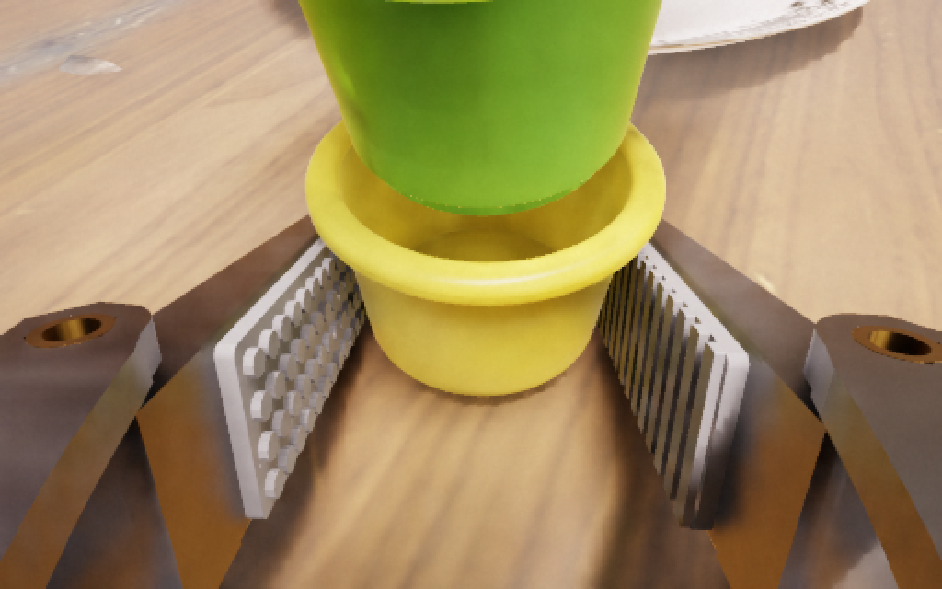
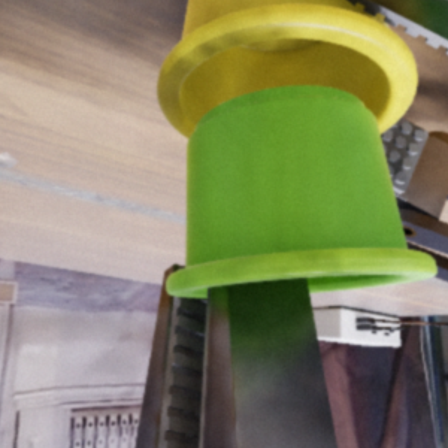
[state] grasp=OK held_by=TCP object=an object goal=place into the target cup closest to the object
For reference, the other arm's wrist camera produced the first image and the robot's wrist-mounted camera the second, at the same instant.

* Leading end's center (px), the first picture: [488, 126]
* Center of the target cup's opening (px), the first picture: [484, 157]
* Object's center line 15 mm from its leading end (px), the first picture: [483, 28]
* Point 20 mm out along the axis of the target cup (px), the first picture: [486, 21]
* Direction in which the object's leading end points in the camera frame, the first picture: [0.06, 0.58, 0.81]
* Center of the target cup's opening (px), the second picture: [279, 110]
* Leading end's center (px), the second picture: [277, 128]
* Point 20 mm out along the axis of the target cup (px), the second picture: [278, 195]
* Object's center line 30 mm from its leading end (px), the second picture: [292, 266]
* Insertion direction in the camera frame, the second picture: [0.07, -0.94, 0.32]
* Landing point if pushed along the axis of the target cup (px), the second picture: [277, 109]
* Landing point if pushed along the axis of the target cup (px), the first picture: [487, 154]

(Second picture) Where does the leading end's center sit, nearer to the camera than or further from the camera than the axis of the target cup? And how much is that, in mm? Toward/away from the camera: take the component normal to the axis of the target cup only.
Nearer, 1 mm

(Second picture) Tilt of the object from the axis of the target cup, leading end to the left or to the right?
Left

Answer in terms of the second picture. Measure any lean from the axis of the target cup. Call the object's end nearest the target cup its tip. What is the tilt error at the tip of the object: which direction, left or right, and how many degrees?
Left, 6°

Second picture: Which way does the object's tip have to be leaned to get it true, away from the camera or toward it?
Away
